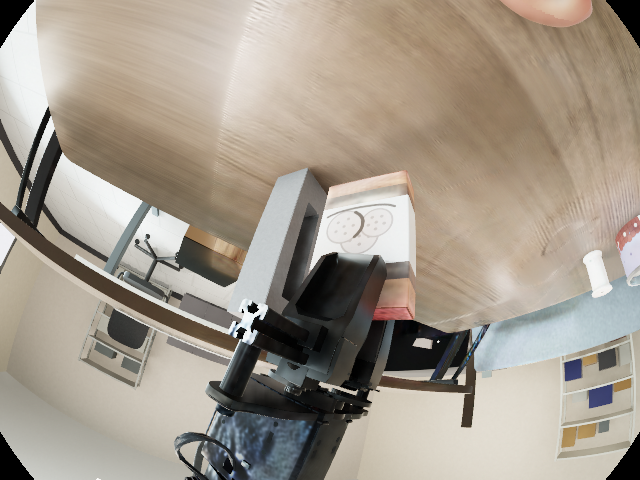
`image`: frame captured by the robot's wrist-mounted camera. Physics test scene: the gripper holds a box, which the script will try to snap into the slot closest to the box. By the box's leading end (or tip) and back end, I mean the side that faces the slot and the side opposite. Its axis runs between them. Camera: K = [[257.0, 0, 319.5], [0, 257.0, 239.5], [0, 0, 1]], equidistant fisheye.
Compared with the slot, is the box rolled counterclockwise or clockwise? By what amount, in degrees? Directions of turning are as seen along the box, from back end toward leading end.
clockwise, 0.7 deg

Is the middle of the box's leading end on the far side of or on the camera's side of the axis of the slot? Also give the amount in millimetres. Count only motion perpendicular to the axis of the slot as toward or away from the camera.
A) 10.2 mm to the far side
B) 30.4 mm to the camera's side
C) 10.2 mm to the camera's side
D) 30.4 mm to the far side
B

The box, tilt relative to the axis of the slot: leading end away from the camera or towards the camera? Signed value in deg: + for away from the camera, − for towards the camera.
-0.7
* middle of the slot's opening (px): (302, 250)
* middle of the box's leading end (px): (323, 245)
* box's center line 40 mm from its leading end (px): (399, 235)
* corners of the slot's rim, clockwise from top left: (308, 201), (319, 215), (296, 306), (281, 296)
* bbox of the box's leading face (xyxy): [299, 185, 340, 319]
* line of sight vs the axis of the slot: 55.7 deg
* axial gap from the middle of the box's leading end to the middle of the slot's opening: 34.4 mm
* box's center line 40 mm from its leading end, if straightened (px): (398, 235)
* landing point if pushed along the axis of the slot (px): (274, 252)
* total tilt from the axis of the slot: 0.7 deg
